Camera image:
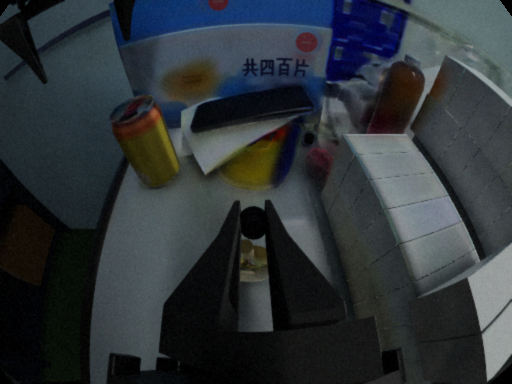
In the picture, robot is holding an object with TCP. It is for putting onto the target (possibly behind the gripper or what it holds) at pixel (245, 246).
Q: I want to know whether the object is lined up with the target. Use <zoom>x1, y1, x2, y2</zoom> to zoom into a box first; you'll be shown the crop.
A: <zoom>200, 200, 300, 300</zoom>
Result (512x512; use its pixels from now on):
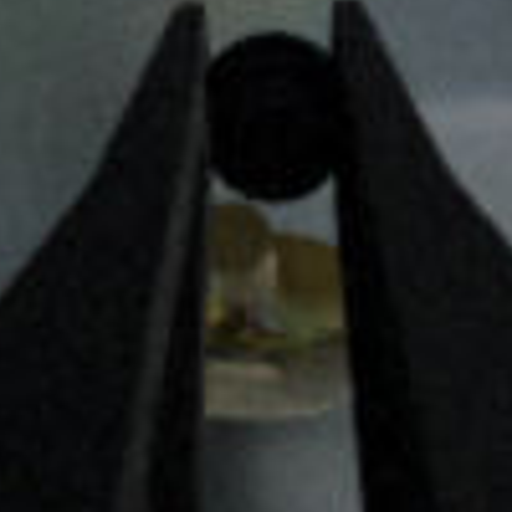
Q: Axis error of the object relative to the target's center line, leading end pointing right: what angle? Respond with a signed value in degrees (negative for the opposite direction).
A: -1.8
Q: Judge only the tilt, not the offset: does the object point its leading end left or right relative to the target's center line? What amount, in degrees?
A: Left, 1.8°
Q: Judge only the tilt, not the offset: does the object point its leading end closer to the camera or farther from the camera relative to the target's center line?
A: Closer
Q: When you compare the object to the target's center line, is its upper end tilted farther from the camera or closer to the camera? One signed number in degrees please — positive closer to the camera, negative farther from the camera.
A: -12.2
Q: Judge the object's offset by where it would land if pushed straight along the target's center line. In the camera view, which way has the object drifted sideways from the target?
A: To the right
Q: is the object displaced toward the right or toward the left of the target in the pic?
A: toward the right
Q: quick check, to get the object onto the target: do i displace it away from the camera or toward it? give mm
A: away from the camera, 2.5 mm
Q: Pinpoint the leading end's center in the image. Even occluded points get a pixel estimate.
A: x=275, y=154
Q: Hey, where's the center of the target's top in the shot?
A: x=231, y=237
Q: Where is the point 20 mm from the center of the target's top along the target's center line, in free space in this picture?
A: x=221, y=178
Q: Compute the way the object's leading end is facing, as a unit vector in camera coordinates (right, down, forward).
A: [0.01, 0.75, 0.66]
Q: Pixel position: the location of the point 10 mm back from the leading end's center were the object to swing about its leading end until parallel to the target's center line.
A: x=272, y=114
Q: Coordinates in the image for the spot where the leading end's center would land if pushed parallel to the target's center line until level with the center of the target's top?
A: x=280, y=248
